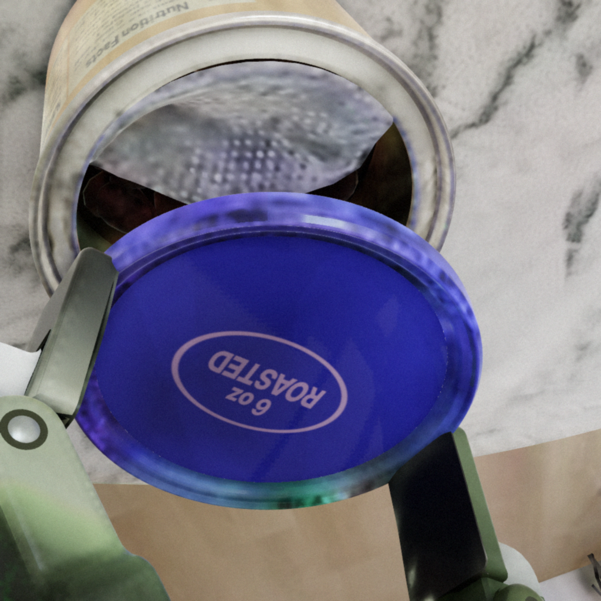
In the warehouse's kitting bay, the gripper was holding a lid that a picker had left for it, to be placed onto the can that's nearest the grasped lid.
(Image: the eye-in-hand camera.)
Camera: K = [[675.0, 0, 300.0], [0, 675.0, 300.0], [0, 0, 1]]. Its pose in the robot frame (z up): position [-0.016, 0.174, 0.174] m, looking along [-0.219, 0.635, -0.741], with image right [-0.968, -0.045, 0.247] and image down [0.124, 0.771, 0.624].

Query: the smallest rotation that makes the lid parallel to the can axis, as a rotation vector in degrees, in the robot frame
[0, -12, 0]

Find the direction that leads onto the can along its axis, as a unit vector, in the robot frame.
[0.00, 0.00, -1.00]

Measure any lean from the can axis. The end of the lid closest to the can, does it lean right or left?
It leans right.

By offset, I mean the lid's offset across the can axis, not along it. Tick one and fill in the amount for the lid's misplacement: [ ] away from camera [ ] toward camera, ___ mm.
Away from camera, 25.8 mm

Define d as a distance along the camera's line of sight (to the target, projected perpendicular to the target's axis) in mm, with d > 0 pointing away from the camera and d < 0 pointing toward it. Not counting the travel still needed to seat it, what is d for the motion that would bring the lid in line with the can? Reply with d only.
-25.8

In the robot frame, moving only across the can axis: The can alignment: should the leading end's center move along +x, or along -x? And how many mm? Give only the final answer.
+x, 1.2 mm

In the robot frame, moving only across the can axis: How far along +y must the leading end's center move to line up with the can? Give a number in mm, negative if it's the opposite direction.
-26.3

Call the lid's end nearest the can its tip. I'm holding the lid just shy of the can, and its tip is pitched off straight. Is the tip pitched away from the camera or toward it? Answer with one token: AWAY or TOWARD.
AWAY
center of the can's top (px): (257, 237)
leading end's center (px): (273, 366)
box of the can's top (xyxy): [32, 18, 457, 387]
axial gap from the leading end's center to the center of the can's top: 10.8 mm
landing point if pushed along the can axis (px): (262, 333)
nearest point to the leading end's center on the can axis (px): (269, 268)
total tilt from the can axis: 12°
